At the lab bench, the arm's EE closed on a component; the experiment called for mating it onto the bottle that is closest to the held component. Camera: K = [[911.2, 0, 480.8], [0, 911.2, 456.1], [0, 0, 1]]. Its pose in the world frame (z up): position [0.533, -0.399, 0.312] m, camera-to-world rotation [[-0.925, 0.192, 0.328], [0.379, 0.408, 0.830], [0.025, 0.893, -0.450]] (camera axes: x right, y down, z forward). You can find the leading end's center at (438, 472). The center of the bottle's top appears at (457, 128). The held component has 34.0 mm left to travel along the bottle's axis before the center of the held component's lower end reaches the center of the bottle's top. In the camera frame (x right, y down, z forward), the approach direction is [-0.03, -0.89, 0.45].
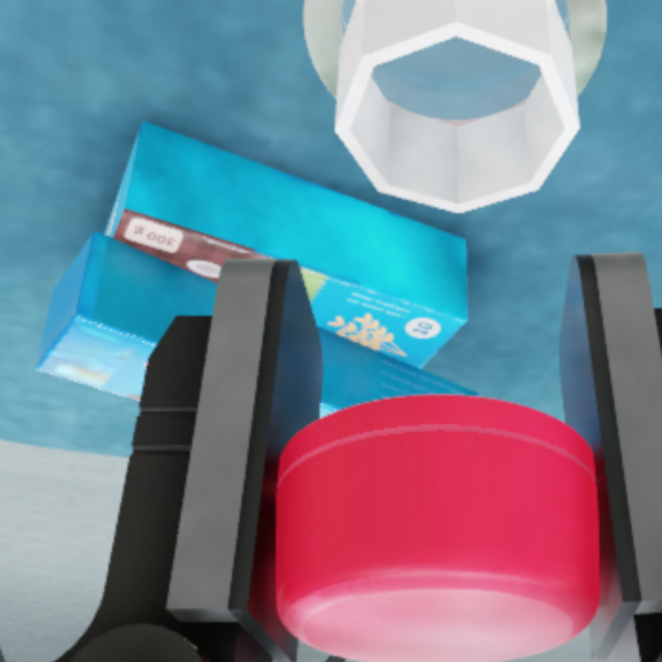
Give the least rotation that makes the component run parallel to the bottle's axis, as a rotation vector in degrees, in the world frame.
[0, 0, 0]

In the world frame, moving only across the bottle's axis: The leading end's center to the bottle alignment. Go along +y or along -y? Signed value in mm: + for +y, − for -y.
-10

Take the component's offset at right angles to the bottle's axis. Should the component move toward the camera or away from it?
toward

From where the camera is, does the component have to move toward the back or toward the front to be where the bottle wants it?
front

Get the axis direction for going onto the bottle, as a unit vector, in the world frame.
[0.00, 0.00, -1.00]

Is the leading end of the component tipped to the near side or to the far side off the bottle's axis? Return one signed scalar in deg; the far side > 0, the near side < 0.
0

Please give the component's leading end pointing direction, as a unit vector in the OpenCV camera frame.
[-0.03, -0.89, 0.45]

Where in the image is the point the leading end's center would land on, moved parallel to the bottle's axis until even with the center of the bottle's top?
(437, 207)

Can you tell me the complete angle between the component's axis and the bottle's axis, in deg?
0 deg
